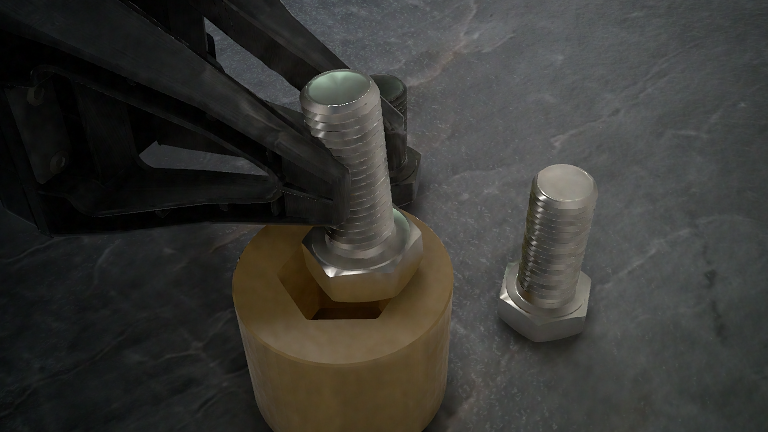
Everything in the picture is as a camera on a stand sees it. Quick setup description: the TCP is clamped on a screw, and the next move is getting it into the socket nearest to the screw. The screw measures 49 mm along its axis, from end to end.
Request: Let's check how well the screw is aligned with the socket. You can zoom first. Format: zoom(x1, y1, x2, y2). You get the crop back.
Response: zoom(180, 0, 570, 390)
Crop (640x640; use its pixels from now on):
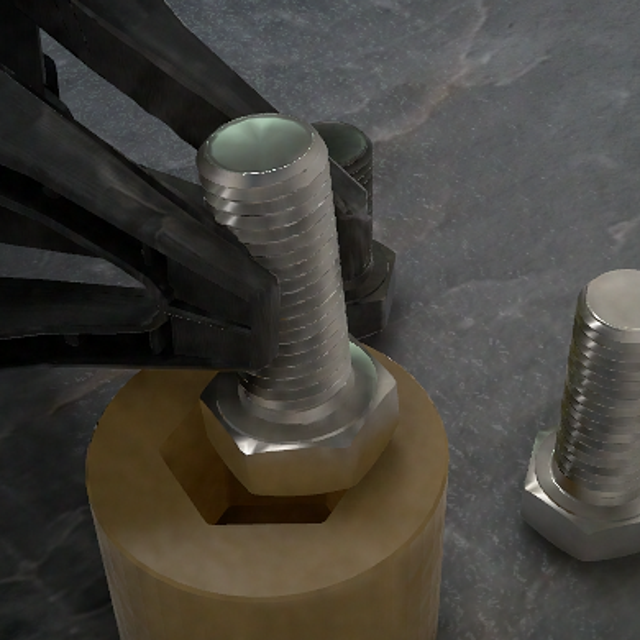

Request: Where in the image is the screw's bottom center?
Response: [304, 435]

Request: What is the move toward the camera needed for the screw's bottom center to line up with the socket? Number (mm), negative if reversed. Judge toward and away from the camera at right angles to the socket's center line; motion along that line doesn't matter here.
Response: 0.9

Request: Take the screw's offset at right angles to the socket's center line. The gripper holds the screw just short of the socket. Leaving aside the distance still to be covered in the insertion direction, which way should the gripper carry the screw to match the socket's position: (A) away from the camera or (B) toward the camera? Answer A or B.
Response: B

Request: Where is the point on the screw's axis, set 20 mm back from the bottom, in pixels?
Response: [288, 329]

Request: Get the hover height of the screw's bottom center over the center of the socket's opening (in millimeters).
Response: 1.3

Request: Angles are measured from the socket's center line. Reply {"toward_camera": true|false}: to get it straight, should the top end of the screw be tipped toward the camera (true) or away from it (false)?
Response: {"toward_camera": true}

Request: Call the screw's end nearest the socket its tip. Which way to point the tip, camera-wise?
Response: Away from the camera.

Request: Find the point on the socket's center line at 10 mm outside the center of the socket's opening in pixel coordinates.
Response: [263, 400]

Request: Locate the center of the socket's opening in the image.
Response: [267, 448]

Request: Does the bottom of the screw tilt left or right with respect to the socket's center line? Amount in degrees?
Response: 4 degrees right

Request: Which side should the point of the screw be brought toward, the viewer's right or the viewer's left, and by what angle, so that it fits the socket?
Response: The viewer's left, 4°

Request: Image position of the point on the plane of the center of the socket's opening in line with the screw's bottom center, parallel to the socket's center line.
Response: [304, 441]
